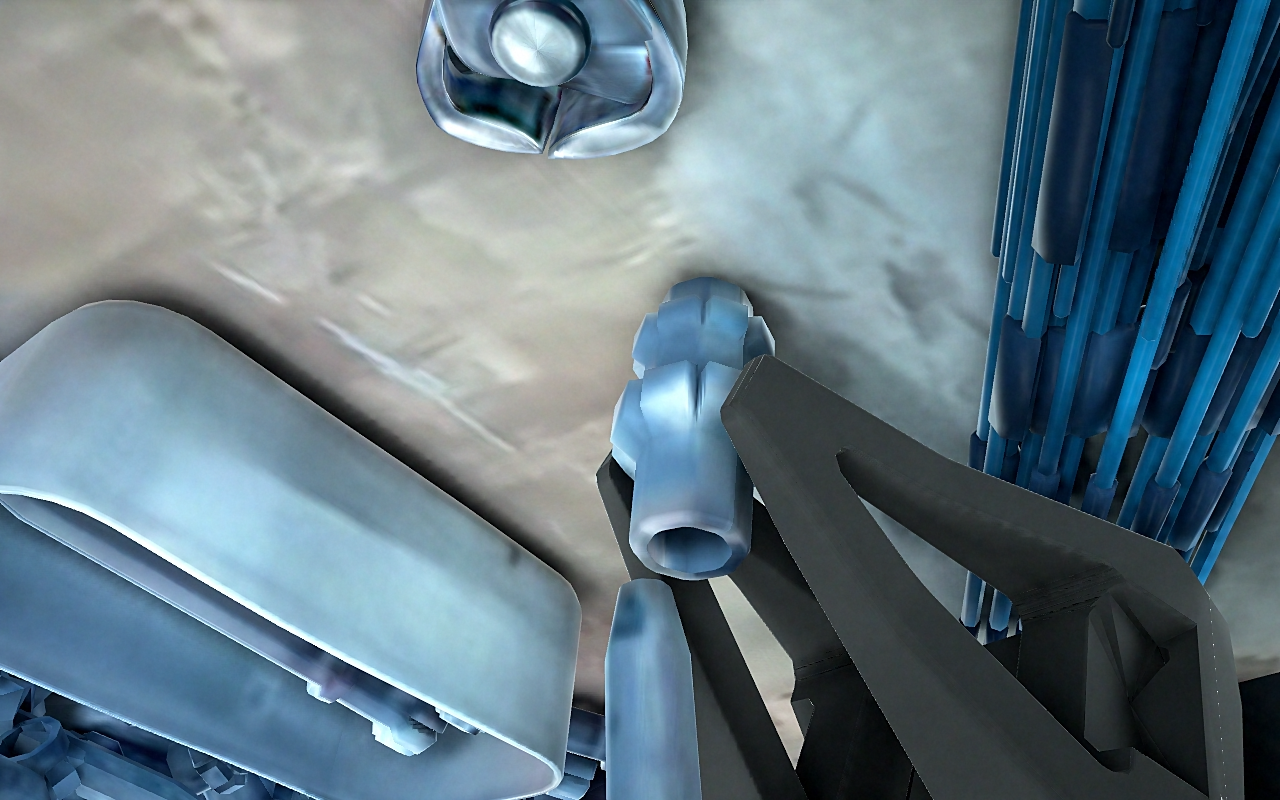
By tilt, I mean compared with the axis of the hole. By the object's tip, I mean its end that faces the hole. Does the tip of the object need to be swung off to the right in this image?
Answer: Yes.

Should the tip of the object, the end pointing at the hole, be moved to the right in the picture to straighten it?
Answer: Yes

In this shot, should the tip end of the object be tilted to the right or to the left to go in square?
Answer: It should be tilted to the right.

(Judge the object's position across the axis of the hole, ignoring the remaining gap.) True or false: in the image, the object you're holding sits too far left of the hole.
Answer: True

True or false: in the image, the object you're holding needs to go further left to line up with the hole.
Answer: False

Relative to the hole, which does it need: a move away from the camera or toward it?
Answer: toward

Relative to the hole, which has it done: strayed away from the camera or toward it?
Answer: away
